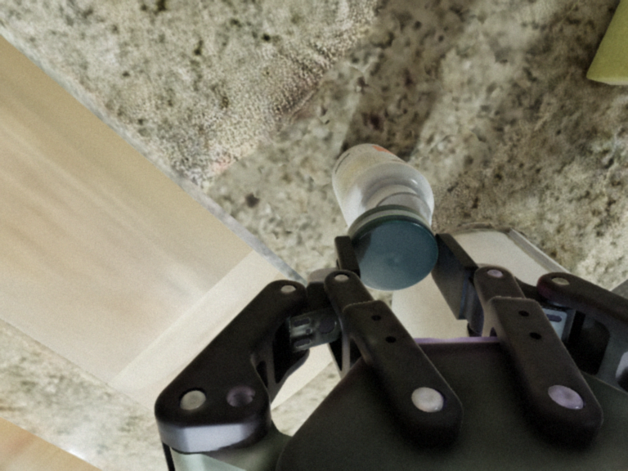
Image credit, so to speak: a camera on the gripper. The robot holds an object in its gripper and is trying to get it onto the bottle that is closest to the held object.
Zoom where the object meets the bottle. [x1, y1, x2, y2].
[300, 150, 460, 310]
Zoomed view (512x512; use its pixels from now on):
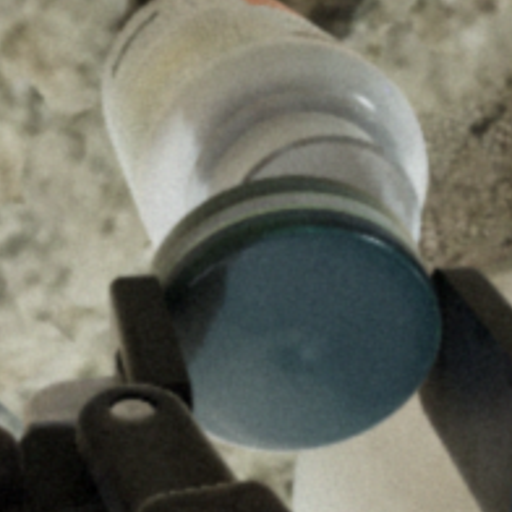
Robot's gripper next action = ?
Tilt the object's tail end 4° to the right and 12° toward the top of the picture, pivoting on its leading end. Shift the object 9.5 mm to the right and 4.2 mm toward the top of the picture. Then push it straight on.
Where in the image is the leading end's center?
[281, 293]
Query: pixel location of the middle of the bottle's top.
[321, 232]
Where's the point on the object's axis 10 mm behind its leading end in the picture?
[291, 334]
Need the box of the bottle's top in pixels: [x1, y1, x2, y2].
[220, 134, 421, 324]
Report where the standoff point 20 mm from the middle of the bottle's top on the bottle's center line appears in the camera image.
[358, 280]
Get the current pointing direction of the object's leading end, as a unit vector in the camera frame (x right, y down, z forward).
[0.02, -0.55, 0.83]
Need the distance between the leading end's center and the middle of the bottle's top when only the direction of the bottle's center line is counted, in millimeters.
14.5 mm
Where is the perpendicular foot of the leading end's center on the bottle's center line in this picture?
[347, 266]
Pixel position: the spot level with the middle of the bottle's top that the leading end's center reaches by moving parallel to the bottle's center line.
[259, 258]
